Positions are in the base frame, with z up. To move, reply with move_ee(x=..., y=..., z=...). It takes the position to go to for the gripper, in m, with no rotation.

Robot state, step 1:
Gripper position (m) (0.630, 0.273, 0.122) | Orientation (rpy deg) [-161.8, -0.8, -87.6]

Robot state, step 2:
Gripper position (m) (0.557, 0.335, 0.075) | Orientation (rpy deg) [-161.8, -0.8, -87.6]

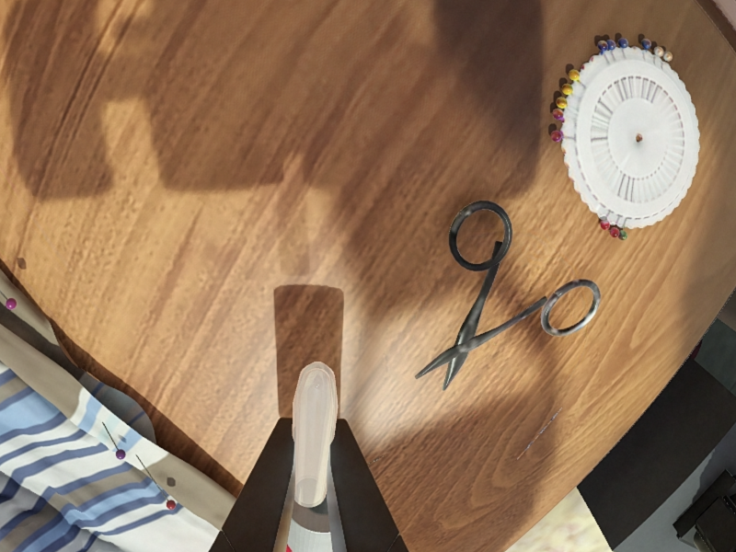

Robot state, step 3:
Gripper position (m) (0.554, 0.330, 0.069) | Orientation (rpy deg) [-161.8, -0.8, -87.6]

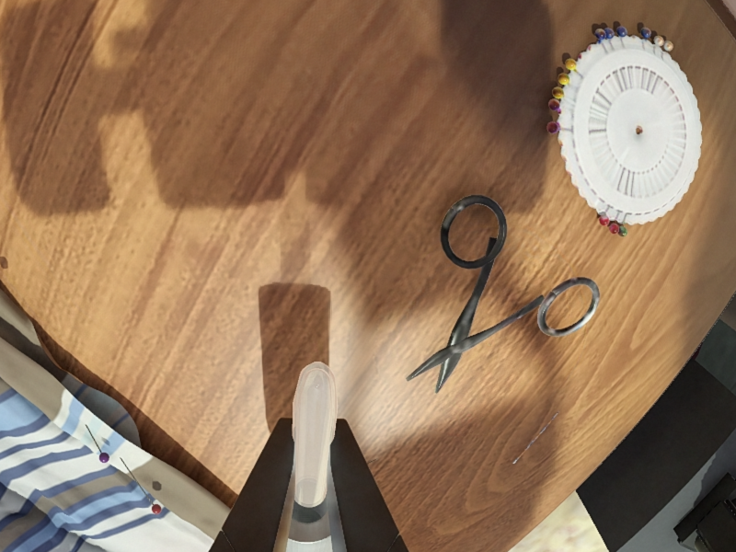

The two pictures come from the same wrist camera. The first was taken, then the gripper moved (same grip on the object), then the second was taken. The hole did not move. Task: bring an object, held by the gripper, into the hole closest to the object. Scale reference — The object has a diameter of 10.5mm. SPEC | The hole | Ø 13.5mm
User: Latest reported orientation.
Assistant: [-161.8, -0.8, -87.6]
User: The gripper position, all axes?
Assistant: (0.554, 0.330, 0.069)
